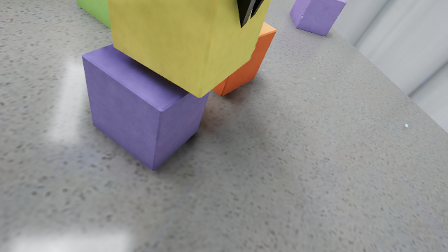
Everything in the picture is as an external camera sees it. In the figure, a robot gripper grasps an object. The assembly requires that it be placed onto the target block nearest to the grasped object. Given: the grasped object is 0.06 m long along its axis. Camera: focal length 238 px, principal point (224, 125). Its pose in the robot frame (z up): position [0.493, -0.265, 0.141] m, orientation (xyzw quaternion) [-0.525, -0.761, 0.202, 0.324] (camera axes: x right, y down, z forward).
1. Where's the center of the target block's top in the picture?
(154, 64)
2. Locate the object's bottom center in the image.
(188, 54)
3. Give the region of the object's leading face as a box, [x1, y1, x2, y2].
[112, 22, 251, 100]
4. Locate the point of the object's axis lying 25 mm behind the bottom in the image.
(193, 8)
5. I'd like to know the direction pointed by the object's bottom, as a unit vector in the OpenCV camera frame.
[-0.21, 0.68, 0.71]
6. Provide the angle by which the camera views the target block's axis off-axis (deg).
55°
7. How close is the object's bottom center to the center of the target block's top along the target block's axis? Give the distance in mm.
8.8 mm
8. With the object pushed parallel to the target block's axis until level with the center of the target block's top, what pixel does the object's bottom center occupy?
(185, 66)
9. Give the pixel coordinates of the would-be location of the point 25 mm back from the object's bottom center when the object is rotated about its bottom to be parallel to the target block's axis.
(196, 10)
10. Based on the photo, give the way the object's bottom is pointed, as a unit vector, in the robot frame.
[0.01, 0.08, -1.00]
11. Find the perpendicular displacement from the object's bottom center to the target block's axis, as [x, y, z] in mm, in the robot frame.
[8.7, -15.5, 0.0]
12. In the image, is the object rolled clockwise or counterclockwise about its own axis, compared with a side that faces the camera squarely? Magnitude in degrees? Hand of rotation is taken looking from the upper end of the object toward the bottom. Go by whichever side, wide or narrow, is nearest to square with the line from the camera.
clockwise, 35°
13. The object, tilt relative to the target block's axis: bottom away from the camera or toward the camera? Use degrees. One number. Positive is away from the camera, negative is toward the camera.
-2
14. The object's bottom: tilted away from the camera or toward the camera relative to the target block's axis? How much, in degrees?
toward, 2°
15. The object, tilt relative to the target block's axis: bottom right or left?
right
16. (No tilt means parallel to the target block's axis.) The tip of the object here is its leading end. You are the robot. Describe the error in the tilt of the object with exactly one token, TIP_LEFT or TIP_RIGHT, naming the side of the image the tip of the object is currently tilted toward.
TIP_RIGHT
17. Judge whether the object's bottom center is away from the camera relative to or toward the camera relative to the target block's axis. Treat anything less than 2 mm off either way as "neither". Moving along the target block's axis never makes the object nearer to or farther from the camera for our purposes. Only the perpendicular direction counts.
away
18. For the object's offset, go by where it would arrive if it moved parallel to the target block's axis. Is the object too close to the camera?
No.
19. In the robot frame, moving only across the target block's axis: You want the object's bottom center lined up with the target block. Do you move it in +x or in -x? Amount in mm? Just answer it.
+x, 8.7 mm
